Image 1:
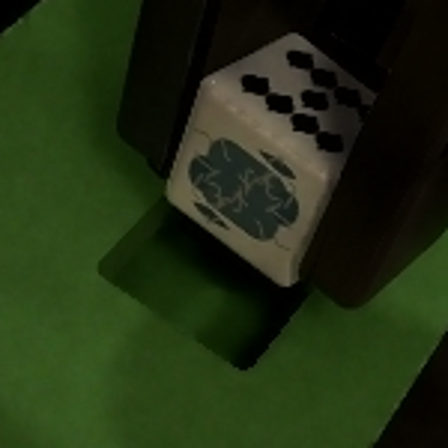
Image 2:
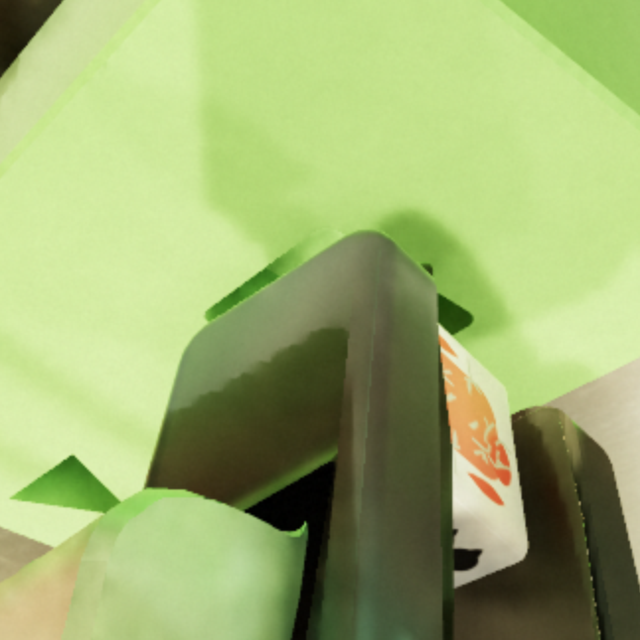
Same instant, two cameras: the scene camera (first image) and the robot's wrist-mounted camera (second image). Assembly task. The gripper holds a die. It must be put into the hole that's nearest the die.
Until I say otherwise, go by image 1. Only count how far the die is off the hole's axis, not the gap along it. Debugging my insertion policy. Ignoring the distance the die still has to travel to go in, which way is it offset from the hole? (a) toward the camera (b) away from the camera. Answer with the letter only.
b

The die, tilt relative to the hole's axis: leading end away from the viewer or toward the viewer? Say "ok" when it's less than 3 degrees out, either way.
Toward

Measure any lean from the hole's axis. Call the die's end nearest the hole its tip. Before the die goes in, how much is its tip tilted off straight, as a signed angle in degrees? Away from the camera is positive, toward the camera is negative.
-8.3°

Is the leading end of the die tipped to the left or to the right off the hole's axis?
Right

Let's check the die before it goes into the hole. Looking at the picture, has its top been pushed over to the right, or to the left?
Left

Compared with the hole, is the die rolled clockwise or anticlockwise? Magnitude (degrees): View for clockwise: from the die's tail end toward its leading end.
Clockwise, 8.7 degrees

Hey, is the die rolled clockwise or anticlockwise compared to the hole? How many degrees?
Clockwise, 8.7 degrees

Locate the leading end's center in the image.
[266, 216]

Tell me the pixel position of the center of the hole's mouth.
[216, 270]

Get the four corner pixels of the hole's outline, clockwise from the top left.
[185, 169], [327, 270], [247, 375], [91, 269]

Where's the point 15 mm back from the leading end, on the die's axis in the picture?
[310, 107]

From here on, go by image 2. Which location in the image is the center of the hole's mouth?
[337, 318]

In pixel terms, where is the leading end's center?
[378, 372]

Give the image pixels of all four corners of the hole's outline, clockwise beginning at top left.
[197, 316], [324, 222], [480, 319], [347, 396]

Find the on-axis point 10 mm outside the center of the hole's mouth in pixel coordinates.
[329, 416]

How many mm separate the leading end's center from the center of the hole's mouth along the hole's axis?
7 mm

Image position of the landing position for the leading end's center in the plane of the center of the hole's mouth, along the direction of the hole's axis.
[380, 304]

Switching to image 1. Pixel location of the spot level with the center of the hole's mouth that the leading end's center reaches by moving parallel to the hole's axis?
[247, 253]

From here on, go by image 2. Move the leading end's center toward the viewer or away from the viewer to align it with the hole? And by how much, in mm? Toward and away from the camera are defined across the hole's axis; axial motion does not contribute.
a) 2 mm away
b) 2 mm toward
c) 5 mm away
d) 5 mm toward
a
